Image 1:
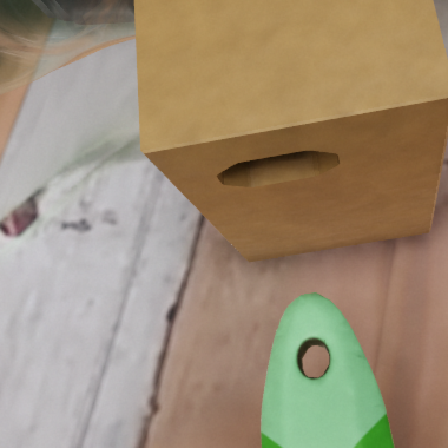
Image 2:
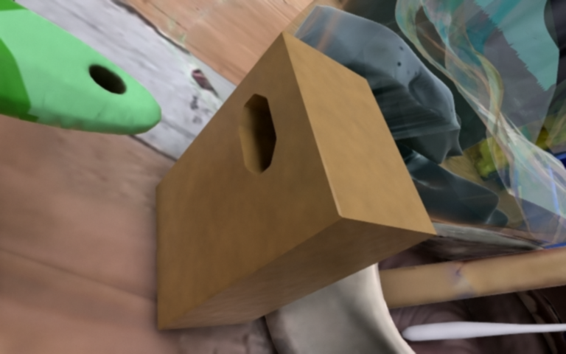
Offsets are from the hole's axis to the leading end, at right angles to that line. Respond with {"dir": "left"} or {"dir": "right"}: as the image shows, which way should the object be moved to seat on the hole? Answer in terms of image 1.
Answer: {"dir": "left"}

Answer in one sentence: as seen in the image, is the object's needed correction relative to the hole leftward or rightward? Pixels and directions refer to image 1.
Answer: Its needed correction is leftward.

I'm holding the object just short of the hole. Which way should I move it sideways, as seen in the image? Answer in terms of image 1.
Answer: Left.

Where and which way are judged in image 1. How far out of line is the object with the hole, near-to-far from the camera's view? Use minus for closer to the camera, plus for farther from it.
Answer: +3.3 mm

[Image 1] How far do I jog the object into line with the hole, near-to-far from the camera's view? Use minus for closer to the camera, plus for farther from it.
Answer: -3.3 mm

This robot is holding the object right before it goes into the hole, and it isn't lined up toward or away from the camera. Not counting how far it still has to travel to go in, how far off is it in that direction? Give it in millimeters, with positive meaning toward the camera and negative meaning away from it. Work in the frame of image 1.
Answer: -3.3 mm

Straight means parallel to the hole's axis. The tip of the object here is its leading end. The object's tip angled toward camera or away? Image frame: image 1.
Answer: away
